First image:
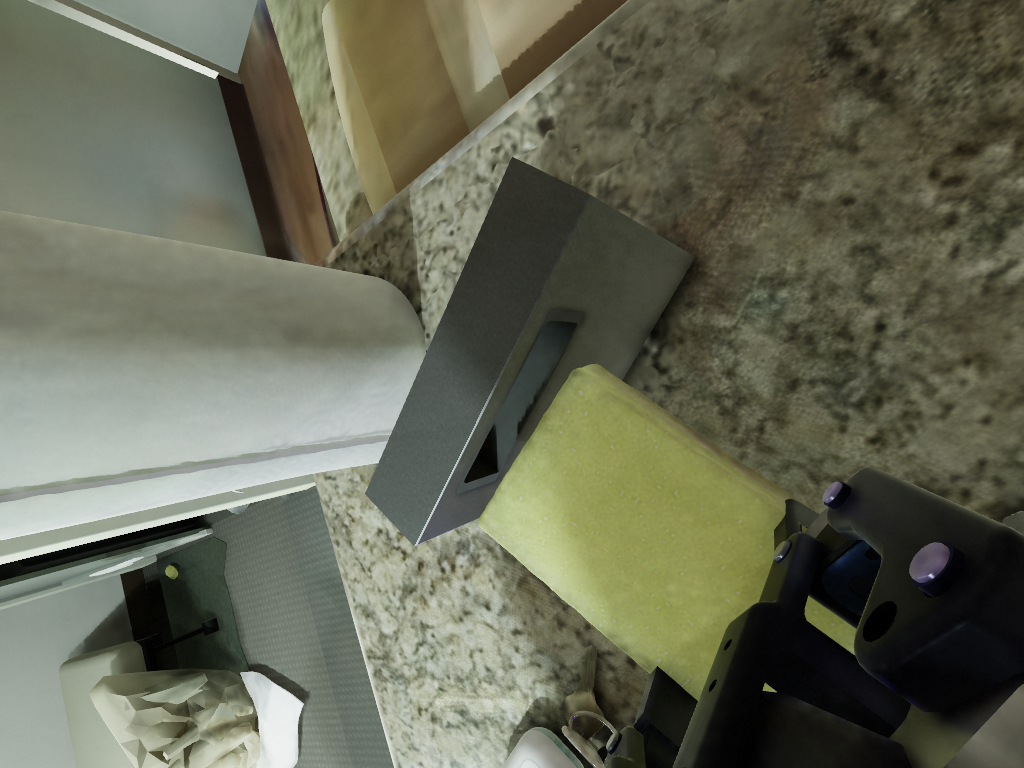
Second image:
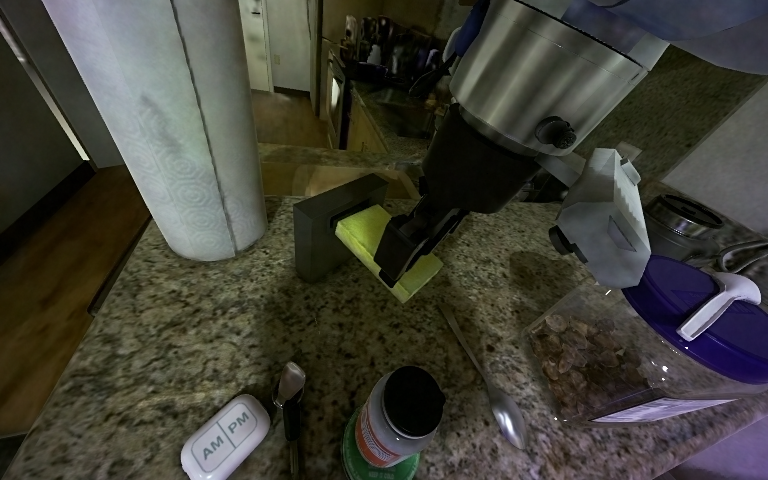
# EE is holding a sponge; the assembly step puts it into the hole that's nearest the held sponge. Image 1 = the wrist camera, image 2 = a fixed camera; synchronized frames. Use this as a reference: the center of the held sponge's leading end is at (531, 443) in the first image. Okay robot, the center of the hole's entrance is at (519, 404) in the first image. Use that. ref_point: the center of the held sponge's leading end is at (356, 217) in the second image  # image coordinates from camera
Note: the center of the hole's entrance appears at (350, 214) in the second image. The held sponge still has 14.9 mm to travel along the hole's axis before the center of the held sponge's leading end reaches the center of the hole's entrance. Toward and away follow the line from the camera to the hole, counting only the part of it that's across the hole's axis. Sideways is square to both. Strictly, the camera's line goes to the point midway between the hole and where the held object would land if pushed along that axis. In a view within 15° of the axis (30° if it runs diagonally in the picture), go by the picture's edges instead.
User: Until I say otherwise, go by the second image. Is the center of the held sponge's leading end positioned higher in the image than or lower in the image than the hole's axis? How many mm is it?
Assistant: higher, 1.3 mm
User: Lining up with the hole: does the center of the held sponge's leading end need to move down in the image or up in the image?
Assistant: down
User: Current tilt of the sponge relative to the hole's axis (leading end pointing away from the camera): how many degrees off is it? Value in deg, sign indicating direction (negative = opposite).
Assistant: -4
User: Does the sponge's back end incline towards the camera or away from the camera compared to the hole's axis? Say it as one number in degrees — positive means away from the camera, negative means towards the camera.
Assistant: 4
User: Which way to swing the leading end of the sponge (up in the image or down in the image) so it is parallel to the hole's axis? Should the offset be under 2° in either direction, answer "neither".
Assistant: down
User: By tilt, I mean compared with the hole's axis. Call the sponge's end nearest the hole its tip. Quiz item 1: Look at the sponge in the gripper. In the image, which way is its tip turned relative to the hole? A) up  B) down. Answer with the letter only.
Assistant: A
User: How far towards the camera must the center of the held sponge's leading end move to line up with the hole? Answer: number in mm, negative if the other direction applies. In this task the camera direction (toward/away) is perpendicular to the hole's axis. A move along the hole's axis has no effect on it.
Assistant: -9.4
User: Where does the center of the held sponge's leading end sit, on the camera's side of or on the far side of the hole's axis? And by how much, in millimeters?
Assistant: camera's side, 9.4 mm
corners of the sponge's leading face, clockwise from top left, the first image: (569, 366), (591, 360), (501, 503), (473, 523)
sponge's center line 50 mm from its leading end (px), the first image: (651, 536)
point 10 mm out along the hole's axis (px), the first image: (539, 419)
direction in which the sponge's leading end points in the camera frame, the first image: [-0.77, -0.57, 0.30]
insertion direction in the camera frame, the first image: [-0.72, -0.54, 0.44]
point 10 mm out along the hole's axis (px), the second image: (356, 218)
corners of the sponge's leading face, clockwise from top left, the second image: (336, 221), (377, 202), (372, 214), (333, 233)
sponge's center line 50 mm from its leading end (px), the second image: (384, 244)
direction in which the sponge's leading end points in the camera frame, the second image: [-0.69, -0.66, 0.29]
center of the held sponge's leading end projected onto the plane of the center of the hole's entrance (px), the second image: (348, 211)
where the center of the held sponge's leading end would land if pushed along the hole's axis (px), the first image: (501, 419)
